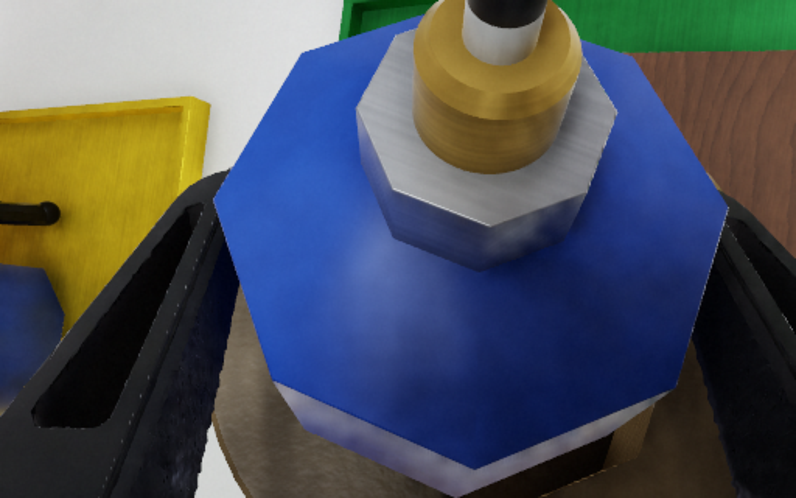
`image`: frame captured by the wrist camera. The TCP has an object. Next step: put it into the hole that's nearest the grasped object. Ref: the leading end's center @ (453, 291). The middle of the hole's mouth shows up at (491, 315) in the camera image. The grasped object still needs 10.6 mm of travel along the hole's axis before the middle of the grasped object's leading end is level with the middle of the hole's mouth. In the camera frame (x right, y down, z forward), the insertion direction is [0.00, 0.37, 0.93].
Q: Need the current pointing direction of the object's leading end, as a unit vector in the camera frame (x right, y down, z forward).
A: [0.01, 0.40, 0.92]

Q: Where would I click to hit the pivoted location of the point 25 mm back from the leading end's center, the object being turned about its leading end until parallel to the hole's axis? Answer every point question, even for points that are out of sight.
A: (465, 236)

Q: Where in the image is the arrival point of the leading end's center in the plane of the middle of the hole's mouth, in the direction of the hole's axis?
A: (450, 309)

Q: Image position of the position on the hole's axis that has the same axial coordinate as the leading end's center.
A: (498, 298)

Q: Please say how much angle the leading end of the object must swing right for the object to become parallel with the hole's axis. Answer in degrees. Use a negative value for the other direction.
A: -1

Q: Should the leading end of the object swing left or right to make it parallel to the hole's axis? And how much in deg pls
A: 1 degree left

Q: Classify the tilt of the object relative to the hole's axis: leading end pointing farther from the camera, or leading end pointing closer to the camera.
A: Closer
